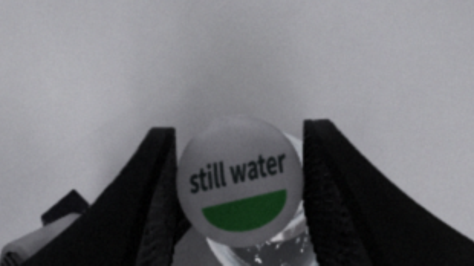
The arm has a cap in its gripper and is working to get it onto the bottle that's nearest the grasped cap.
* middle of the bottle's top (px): (269, 174)
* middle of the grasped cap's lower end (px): (238, 175)
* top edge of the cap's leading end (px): (238, 115)
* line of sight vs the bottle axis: 10°
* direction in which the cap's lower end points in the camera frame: [0.00, 0.16, 0.99]
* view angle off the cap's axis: 6°
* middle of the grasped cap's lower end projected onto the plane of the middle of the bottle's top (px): (240, 178)
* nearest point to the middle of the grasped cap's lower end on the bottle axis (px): (268, 170)

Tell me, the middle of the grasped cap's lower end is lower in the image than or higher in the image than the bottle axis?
lower

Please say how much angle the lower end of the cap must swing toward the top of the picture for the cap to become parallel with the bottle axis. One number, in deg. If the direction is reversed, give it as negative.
-16

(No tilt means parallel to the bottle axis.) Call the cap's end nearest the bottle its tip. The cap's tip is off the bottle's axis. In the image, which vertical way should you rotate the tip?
Down

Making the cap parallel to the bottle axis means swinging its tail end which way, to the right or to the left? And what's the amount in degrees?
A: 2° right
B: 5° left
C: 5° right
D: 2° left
B

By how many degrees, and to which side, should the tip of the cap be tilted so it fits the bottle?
5° to the right

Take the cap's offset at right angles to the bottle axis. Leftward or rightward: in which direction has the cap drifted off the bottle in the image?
Leftward
